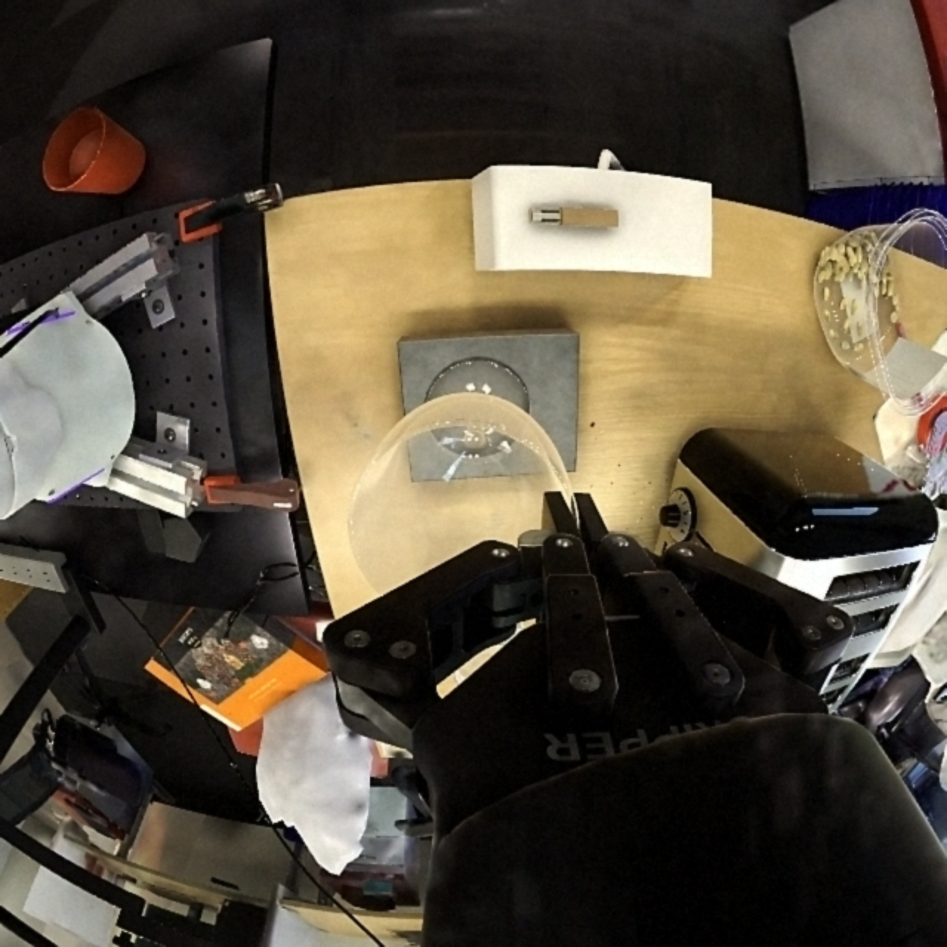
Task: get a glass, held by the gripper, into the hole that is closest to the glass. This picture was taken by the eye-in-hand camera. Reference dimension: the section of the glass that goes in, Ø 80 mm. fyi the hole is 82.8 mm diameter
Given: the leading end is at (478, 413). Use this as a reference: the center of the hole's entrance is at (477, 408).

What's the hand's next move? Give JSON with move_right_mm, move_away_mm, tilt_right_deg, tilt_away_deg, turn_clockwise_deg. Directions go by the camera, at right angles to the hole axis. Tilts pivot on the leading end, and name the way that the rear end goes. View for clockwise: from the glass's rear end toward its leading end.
{"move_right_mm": 0.1, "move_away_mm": 0.4, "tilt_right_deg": 4, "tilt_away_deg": 7, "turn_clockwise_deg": 0}
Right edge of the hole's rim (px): (529, 399)
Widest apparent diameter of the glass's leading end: 105 px
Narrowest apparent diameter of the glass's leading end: 102 px
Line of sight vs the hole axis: 17 deg
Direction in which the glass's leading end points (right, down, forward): [0.04, -0.32, 0.95]
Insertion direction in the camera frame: [-0.05, -0.42, 0.91]
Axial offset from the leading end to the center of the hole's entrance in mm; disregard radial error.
Hard to tell from this far: about 0 to 26 mm. A closer look would settle it.
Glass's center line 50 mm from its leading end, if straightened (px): (482, 436)
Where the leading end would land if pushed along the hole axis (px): (477, 408)
